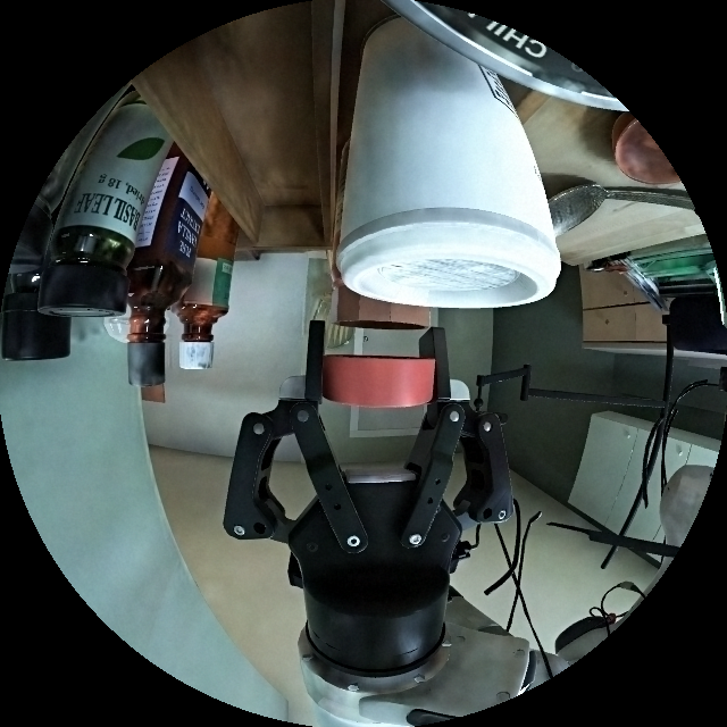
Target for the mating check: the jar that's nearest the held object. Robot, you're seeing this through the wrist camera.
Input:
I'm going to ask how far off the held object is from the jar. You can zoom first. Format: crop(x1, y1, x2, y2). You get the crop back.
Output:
crop(250, 250, 470, 470)
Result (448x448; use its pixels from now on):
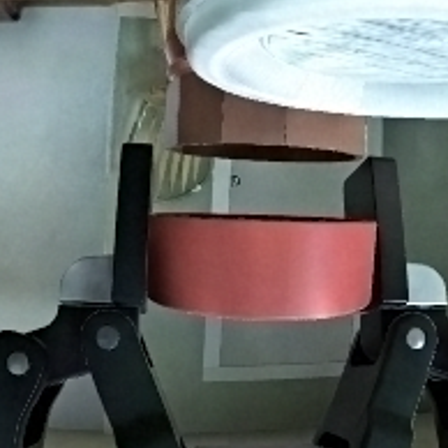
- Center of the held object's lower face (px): (259, 216)
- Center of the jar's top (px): (264, 154)
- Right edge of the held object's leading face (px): (374, 220)
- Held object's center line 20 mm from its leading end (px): (256, 298)
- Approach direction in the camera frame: [0.04, -1.00, -0.07]
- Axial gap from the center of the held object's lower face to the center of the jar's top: 15.5 mm
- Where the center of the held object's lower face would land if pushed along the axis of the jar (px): (262, 152)
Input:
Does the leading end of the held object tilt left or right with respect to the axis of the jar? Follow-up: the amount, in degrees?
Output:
Left, 1°
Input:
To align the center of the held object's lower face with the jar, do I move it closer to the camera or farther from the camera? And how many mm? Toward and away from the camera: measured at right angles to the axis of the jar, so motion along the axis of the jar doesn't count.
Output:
Can't tell exactly from this view: probably between 11.0 mm closer and 16.0 mm farther. I'd look again from closer, or from another side.
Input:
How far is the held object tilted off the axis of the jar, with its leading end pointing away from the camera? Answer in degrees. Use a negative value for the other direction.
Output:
1
